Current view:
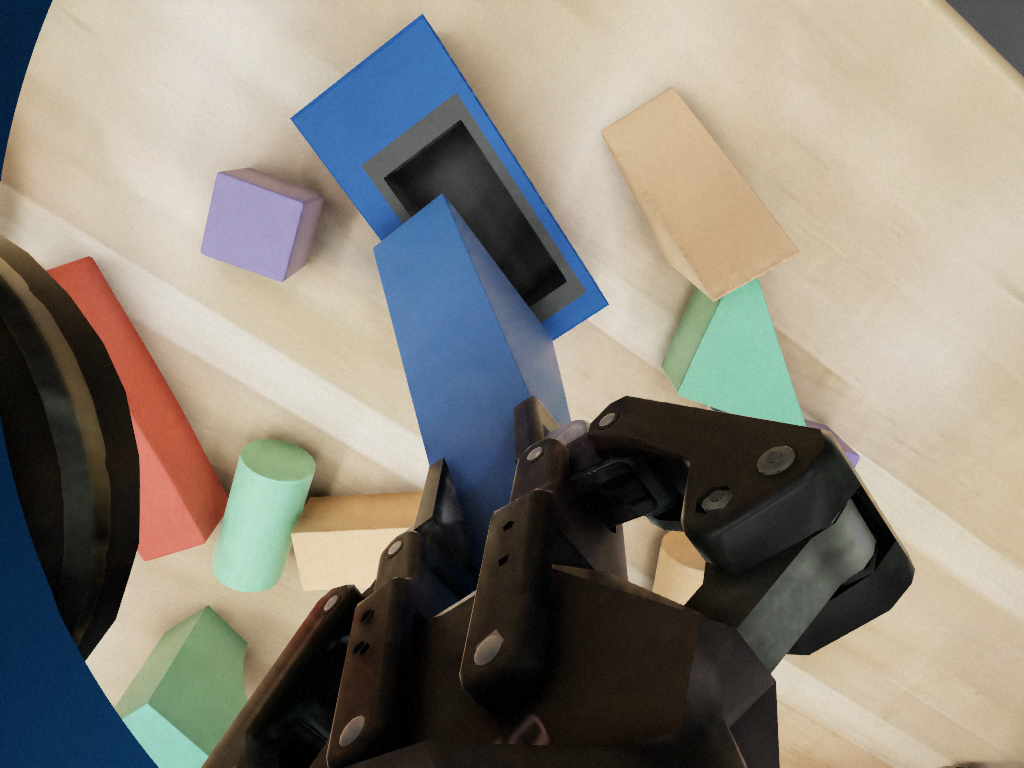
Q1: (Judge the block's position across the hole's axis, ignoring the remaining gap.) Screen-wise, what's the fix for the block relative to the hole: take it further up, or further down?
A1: Take it further up on the screen.
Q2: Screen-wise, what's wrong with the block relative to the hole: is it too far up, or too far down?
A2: It's too far down on the screen.
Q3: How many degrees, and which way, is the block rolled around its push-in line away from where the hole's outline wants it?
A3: 2° counterclockwise.
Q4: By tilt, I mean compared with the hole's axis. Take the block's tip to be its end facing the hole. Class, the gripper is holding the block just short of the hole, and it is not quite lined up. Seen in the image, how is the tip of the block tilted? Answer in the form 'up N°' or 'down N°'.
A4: up 3°
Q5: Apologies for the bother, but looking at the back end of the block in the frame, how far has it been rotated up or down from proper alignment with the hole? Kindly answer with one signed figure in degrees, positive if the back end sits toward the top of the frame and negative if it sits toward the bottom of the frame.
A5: -3°
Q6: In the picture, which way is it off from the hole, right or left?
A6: left
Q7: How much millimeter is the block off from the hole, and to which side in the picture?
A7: 5.5 mm to the left
